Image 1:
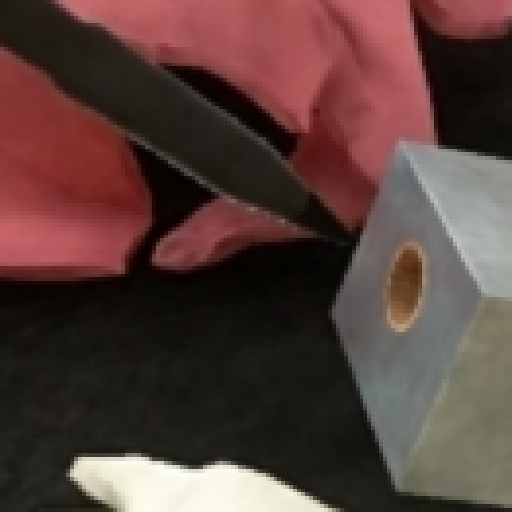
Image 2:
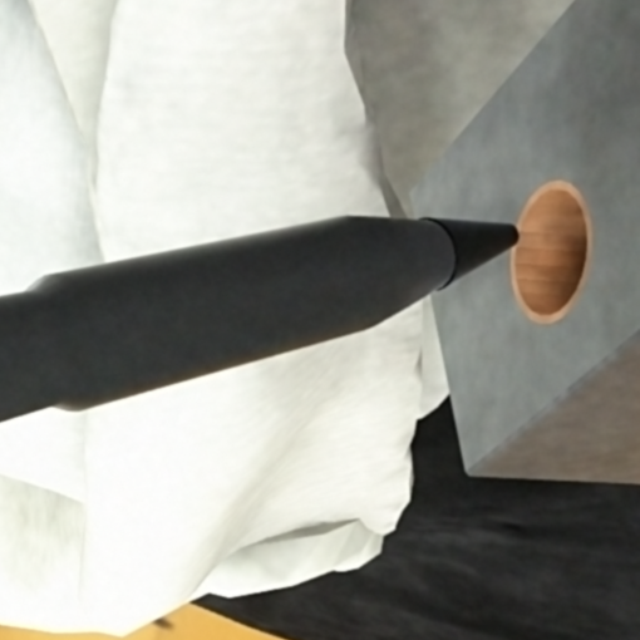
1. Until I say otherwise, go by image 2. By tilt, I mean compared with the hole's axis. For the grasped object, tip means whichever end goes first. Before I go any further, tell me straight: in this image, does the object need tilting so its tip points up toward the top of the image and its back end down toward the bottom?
No

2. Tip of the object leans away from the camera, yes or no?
Yes

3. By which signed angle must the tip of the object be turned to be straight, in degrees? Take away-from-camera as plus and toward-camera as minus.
-18.4°

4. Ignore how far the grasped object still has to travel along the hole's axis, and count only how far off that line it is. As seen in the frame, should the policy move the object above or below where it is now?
Below

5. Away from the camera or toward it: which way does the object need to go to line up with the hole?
away

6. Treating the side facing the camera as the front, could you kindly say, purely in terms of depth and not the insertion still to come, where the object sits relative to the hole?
In front of it

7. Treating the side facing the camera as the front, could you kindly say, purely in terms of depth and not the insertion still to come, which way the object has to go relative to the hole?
Toward the back
